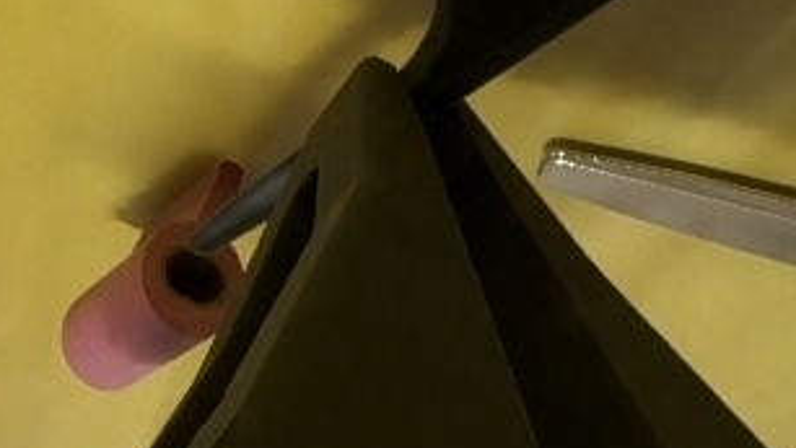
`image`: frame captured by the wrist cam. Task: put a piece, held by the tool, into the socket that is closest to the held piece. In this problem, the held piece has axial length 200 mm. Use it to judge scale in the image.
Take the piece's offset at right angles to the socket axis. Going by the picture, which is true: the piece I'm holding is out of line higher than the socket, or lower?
higher
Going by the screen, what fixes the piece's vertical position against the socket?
Bring it lower
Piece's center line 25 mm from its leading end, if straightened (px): (272, 191)
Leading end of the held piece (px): (198, 246)
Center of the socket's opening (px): (194, 277)
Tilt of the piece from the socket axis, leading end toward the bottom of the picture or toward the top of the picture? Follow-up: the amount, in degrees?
3.8° up
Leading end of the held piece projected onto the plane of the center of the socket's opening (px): (183, 258)
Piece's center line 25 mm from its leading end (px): (265, 202)
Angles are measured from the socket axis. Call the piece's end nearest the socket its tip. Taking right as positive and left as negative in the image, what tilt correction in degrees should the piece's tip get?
-2.6°
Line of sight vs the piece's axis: 25.6°
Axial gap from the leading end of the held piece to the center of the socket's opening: 5.8 mm
